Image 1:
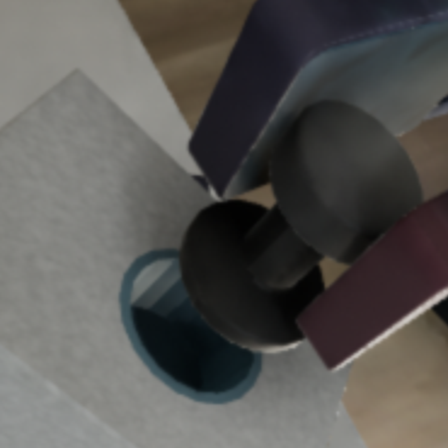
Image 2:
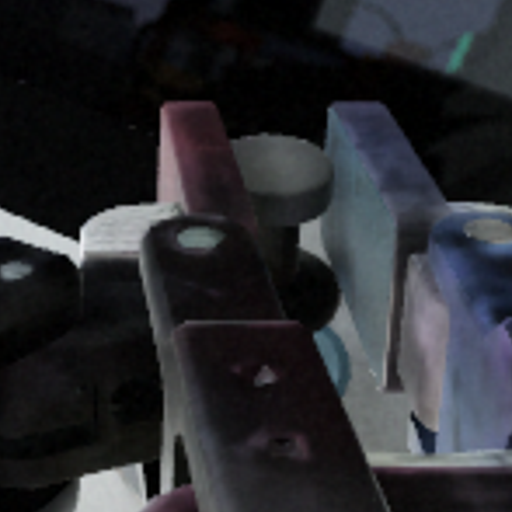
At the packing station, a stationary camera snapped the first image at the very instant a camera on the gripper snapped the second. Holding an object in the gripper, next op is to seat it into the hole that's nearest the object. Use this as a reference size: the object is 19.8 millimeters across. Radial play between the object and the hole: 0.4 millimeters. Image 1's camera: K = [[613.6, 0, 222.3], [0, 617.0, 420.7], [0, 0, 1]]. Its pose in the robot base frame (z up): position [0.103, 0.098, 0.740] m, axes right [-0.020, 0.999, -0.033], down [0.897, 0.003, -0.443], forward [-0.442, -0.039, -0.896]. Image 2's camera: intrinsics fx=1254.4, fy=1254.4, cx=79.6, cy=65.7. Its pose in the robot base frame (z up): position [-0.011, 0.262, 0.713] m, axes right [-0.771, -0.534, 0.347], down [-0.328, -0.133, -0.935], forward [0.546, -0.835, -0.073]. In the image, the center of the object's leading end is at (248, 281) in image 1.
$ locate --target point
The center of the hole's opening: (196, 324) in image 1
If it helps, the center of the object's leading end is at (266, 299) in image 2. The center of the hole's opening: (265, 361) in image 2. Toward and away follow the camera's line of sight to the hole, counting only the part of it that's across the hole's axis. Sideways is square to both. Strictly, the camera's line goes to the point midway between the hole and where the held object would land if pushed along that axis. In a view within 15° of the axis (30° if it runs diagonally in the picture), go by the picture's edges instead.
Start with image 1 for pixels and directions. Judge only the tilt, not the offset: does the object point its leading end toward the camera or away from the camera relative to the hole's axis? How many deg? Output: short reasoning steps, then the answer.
Leading end at (248, 281)
20 mm back along its center line: (352, 179)
If it were straight, that would be at (370, 179)
The difference has a component of 12.6 px toward the camera
At about 4.59 px/mm, that's 12.6 / 4.59 = 2.7 mm
Its rear end leans asin(2.7 / 20) = 8° that way, so its leading end points away from the camera
Answer: Away, 8 degrees
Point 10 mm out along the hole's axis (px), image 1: (239, 288)
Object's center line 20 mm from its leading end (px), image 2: (272, 175)
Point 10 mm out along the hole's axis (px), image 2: (268, 312)
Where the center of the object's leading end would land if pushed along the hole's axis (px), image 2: (264, 359)
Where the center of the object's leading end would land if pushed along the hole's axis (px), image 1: (194, 326)
